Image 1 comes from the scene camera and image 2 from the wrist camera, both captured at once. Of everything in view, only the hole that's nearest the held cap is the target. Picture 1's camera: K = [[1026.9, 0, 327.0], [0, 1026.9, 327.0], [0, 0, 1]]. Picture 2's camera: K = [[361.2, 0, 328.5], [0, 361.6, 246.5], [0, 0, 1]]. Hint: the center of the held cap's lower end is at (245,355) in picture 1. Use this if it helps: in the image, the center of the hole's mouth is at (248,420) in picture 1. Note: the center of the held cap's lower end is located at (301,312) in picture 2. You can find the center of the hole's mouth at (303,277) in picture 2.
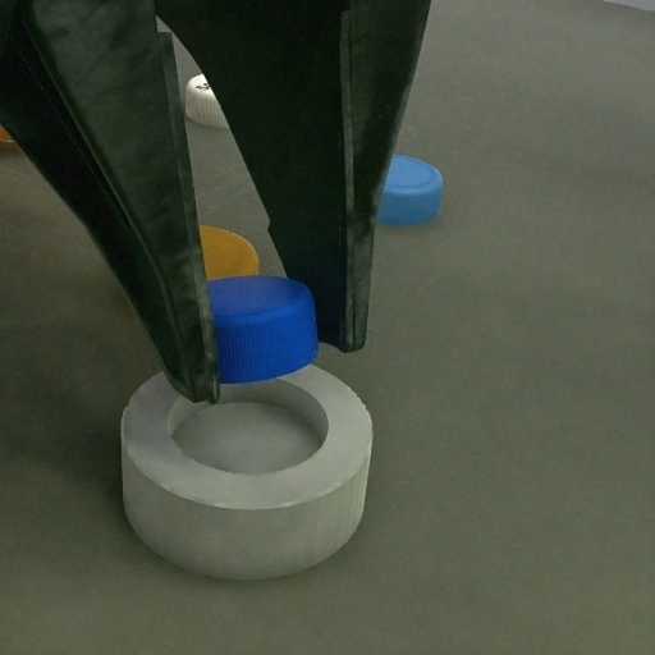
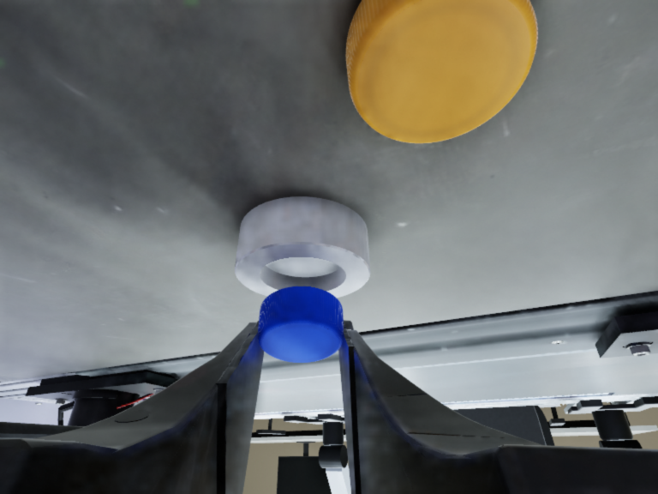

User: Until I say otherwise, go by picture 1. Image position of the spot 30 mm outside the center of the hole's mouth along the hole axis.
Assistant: (254,303)
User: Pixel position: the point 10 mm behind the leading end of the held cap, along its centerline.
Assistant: (240,310)
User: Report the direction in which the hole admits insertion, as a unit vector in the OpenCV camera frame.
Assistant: [-0.08, 0.84, 0.54]
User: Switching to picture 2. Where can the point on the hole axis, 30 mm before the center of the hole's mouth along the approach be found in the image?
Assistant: (300,352)
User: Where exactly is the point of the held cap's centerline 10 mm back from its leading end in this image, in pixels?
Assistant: (301,335)
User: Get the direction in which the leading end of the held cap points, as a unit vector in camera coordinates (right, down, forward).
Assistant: [-0.03, -0.70, 0.71]
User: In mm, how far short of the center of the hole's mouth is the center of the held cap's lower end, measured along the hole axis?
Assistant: 16 mm
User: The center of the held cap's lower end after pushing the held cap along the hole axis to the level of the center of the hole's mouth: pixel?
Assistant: (302,274)
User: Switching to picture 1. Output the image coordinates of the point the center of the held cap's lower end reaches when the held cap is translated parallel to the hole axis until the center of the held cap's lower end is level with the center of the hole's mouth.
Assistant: (242,414)
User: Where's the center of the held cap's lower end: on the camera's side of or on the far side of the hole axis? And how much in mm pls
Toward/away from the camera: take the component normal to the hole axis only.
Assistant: far side, 2 mm
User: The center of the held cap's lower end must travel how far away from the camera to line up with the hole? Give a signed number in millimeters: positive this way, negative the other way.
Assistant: -2
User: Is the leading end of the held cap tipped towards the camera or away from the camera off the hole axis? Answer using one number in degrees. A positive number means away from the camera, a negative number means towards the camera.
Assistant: -14
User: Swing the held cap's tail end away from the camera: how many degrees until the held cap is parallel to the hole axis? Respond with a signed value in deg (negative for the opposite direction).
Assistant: -14
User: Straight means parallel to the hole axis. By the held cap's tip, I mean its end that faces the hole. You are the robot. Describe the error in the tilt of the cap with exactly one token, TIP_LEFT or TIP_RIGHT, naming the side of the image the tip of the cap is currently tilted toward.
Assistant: TIP_RIGHT
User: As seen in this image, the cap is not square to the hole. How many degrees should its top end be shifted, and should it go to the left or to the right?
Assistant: 8 degrees, to the right
